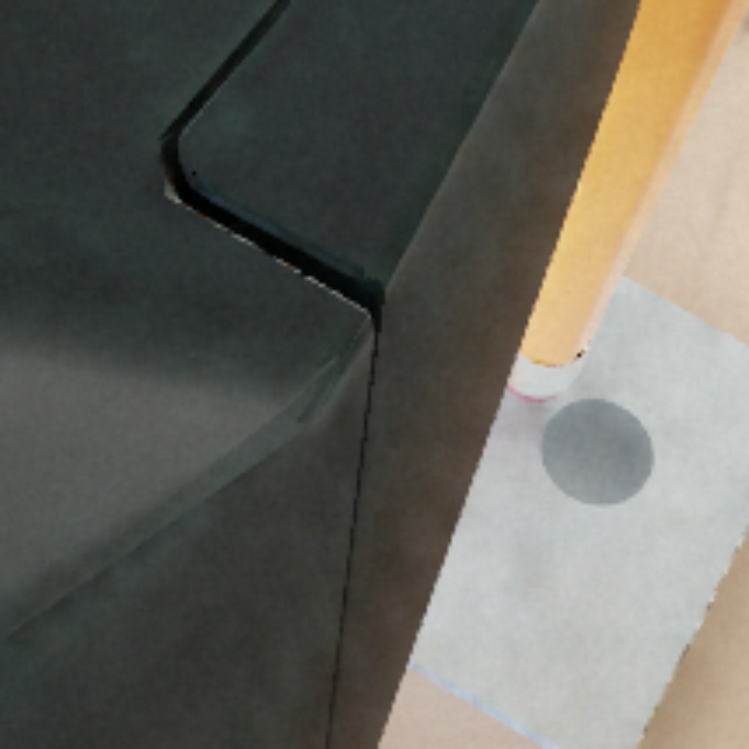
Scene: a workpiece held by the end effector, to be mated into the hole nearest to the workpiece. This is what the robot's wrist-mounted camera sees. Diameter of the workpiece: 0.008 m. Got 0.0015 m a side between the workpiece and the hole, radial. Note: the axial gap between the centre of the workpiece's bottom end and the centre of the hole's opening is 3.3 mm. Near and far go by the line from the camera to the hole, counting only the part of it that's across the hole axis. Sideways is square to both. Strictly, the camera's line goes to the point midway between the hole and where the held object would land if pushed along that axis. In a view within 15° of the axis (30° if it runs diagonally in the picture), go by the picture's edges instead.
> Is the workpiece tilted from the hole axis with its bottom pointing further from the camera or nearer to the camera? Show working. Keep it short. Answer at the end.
Bottom at (534, 369)
50 mm back along its center line: (591, 218)
If it were straight, that would be at (653, 76)
The difference has a component of 142.5 px nearer to the camera
At about 11.23 px/mm, that's 142.5 / 11.23 = 12.7 mm
Its top leans asin(12.7 / 50) = 15° that way, so its bottom points further from the camera
Answer: further
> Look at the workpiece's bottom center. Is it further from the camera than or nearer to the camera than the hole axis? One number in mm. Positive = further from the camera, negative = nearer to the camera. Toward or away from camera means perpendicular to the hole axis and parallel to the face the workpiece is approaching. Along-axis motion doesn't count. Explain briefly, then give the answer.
Bottom at (534, 369), hole at (597, 451)
Gap along the axis ≈ 3.3 mm
Pushed straight in, it lands at (528, 384)
Its miss has a component of 32.0 px further from the camera
Scale that way ≈ 9.39 px/mm
Offset = 32.0 / 9.39 = 3.4 mm
Answer: +3.4
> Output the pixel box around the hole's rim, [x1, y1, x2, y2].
[540, 399, 653, 505]
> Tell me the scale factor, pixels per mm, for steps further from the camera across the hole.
9.5
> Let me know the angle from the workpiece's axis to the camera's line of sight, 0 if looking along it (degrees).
13°
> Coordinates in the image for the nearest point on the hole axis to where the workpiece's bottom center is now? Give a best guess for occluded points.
(604, 437)
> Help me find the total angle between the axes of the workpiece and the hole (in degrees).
15°
